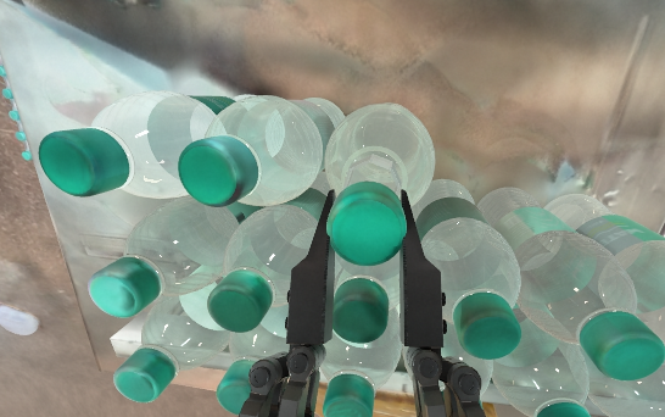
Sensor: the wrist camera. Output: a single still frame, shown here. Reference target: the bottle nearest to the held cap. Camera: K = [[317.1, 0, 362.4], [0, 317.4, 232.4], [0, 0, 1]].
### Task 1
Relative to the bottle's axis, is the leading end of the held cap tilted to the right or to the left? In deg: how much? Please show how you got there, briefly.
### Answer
Leading end at (367, 216)
10 mm back along its center line: (366, 225)
If it were straight, that would be at (365, 225)
The difference has a component of 1.5 px to the right
At about 2.53 px/mm, that's 1.5 / 2.53 = 0.6 mm
Its rear end leans asin(0.6 / 10) = 3° that way, so its leading end points to the left
Final answer: left, 3 degrees
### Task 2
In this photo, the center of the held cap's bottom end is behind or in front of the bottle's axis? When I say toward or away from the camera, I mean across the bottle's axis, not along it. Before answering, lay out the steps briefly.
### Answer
Leading end at (367, 216), bottle at (371, 189)
Gap along the axis ≈ 7.0 mm
Pushed straight on, it lands at (369, 211)
Its miss has a component of 22.0 px away from the viewer
Scale that way ≈ 2.19 px/mm
Offset = 22.0 / 2.19 = 10.0 mm
Final answer: behind
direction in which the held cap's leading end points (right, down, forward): [0.04, -0.39, 0.92]
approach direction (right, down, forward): [0.10, -0.38, 0.92]
